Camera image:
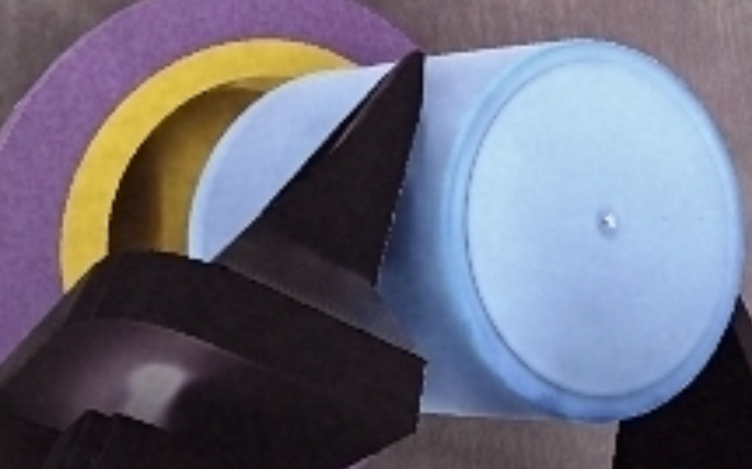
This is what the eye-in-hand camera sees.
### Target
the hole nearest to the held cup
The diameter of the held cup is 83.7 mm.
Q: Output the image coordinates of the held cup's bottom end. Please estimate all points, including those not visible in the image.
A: (357, 229)
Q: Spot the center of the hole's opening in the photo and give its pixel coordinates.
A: (275, 228)
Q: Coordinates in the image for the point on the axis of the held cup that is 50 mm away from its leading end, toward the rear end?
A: (443, 226)
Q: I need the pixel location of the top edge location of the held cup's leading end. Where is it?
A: (374, 72)
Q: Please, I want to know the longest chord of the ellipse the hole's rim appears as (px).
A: 324 px
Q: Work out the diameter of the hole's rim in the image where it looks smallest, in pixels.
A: 297 px
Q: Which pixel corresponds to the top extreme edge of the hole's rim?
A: (297, 77)
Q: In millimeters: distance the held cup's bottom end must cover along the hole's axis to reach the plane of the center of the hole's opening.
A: Unclear at this size: probably 10 to 35 mm. A closer look would settle it.
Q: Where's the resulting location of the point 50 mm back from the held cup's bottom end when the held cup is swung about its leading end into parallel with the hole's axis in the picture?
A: (454, 237)
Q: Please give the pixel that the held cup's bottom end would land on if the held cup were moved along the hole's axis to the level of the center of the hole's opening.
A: (321, 226)
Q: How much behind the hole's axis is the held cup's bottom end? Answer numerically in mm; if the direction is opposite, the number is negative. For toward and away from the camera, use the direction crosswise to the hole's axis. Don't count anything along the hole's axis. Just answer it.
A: 13.2
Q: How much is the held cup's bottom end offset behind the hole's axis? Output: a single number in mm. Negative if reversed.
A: 13.2
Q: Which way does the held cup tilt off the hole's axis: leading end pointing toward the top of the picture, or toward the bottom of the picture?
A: down
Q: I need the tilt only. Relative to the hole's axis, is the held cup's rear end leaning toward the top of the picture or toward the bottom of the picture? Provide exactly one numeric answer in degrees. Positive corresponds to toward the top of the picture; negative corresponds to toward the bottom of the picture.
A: 2.2
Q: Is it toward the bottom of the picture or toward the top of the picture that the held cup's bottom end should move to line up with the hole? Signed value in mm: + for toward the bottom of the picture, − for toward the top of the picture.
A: 1.5
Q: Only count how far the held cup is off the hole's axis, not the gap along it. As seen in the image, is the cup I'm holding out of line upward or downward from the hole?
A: upward
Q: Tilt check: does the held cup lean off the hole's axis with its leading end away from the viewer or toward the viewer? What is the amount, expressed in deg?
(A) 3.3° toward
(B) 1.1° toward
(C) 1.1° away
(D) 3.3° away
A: D
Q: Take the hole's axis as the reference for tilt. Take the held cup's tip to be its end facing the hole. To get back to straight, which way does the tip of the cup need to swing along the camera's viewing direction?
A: Toward the camera
